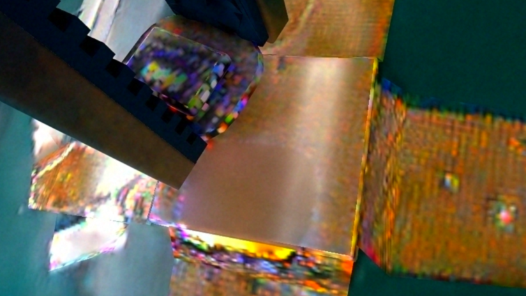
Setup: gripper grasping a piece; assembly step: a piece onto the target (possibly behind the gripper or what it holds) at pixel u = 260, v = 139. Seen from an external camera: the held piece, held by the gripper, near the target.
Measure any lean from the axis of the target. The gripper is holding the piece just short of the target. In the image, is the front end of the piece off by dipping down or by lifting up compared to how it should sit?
down
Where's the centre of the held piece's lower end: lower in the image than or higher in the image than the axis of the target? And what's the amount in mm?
5.9 mm higher
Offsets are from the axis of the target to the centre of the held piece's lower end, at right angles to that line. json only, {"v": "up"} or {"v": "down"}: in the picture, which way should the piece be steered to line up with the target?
{"v": "down"}
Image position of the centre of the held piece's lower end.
(185, 74)
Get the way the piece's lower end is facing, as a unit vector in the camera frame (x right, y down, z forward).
[0.27, 0.38, 0.89]
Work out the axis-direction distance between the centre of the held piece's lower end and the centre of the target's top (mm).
21.9
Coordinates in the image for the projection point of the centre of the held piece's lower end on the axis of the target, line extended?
(225, 97)
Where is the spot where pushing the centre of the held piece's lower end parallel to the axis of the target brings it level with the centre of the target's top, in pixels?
(227, 119)
